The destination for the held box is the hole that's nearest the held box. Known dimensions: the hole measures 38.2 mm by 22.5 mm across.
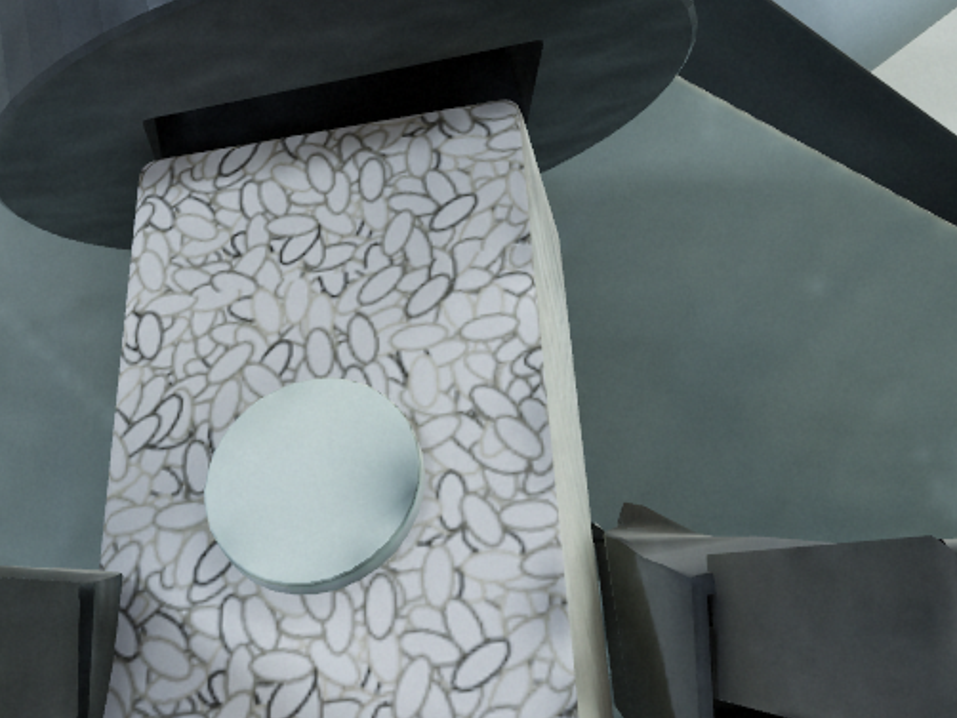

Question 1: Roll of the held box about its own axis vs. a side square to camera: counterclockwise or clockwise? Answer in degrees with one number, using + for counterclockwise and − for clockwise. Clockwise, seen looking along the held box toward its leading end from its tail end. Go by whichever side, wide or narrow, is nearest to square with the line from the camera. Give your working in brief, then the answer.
Across its leading end, its midline runs from (175, 224) to (539, 163)
Square to the camera, that would run from (165, 196) to (541, 193)
So it's rolled about 15° counterclockwise
Final answer: 15
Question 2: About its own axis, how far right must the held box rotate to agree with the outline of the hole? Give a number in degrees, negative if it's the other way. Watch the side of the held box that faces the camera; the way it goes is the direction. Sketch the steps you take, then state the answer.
Across its leading end, its midline runs from (175, 224) to (539, 163)
Matched to the hole, that would run from (166, 201) to (542, 188)
So it's rolled about 12° left
Final answer: 12
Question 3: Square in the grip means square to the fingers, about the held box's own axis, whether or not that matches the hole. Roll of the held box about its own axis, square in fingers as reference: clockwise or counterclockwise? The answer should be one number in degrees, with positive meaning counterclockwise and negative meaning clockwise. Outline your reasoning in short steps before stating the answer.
Across its leading end, its midline runs from (175, 224) to (539, 163)
Square in the fingers, that would run from (165, 198) to (541, 191)
So it's rolled about 14° counterclockwise
Final answer: 14
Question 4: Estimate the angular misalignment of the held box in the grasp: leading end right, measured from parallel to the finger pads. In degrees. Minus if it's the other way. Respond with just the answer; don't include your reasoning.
0
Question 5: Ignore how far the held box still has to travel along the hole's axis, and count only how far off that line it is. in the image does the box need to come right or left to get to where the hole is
right
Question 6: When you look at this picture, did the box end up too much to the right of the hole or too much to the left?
left
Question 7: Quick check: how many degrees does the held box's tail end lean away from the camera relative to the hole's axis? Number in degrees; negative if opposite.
-19
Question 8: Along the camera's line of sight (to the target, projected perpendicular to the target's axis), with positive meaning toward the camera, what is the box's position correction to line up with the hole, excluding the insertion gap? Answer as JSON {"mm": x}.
{"mm": 2.7}
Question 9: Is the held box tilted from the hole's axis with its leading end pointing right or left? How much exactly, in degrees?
Right, 10°
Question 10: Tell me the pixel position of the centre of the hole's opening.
(346, 124)
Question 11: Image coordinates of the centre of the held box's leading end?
(353, 194)
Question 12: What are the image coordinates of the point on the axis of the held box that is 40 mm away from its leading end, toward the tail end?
(356, 583)
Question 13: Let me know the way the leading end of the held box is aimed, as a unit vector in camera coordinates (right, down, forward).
[0.00, -0.72, 0.70]
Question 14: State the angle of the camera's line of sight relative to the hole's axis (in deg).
69°
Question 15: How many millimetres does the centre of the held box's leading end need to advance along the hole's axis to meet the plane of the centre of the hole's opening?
6.4 mm
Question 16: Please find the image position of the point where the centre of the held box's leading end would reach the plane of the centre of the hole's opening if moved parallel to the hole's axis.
(339, 135)
